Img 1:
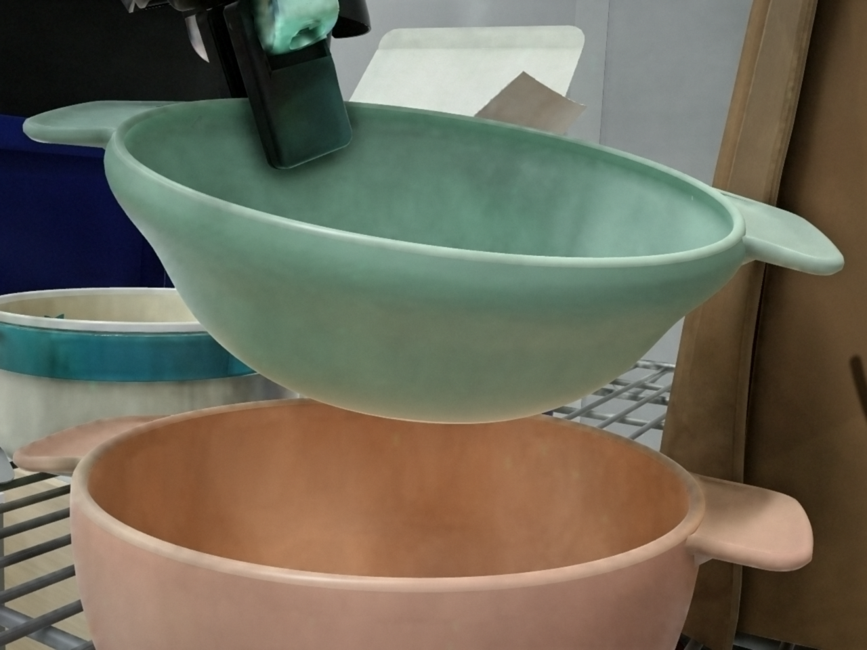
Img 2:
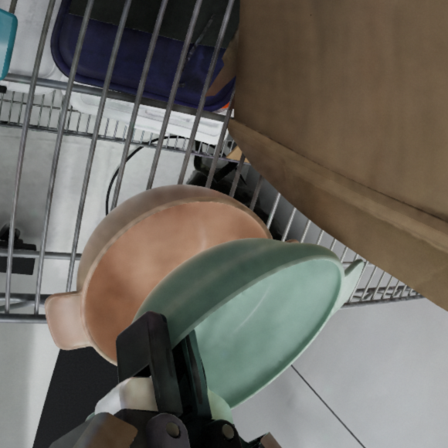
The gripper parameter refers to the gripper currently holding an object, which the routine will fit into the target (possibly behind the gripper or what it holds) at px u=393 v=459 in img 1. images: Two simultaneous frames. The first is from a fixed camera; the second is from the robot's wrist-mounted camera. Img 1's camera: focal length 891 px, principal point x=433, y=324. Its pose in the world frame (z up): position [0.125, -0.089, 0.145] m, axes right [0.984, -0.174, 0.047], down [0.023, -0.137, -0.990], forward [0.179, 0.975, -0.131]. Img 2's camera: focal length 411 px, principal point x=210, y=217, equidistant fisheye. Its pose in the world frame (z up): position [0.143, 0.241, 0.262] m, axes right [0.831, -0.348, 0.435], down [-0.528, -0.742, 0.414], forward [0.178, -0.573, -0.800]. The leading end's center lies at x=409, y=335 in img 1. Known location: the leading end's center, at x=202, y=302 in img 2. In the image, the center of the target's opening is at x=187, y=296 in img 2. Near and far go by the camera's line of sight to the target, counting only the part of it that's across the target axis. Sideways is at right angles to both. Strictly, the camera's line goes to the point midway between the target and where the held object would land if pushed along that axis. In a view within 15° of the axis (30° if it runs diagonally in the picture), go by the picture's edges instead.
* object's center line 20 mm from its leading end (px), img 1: x=422, y=246
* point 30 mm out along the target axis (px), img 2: x=210, y=329
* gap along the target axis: 23.3 mm
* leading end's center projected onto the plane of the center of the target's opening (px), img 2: x=184, y=277
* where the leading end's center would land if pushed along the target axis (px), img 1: x=405, y=442
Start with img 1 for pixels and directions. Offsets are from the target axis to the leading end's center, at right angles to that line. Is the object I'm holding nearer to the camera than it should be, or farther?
It's farther than it should be.
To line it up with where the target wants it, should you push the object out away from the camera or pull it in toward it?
Pull in
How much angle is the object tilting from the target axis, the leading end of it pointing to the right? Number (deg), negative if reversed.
-5
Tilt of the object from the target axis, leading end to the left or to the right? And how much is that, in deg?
5° left
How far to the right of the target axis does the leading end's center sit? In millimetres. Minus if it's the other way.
2.2
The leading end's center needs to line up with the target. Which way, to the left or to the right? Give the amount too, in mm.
2.2 mm left
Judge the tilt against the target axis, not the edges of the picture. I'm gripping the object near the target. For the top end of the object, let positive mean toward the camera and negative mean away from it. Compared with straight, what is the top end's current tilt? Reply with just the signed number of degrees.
15
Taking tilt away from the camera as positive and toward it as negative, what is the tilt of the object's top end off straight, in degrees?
-15°
